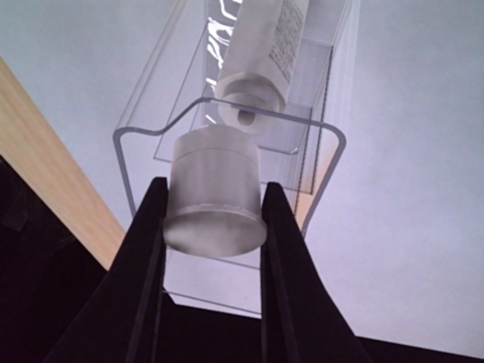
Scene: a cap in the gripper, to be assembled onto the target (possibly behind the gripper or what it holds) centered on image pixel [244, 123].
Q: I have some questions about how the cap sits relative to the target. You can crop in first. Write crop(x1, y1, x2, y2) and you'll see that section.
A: crop(100, 20, 340, 260)
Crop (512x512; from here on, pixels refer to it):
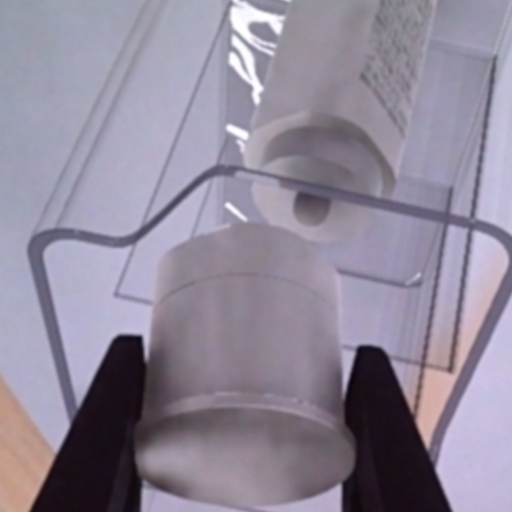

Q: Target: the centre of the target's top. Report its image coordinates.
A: (307, 220)

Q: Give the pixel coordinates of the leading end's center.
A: (248, 281)

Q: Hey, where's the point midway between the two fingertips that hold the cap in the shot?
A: (249, 361)

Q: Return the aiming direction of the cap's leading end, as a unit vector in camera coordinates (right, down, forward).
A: [0.00, -0.84, 0.54]

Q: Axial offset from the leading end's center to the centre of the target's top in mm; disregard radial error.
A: 19.1 mm

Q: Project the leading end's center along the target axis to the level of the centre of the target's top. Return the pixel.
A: (280, 175)

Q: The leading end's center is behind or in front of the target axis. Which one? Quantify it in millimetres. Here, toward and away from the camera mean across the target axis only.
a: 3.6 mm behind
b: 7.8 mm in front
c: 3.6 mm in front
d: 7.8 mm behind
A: b

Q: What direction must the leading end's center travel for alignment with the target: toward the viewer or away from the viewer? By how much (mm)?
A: 7.8 mm away

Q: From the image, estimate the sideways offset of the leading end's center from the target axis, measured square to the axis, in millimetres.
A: 9.6
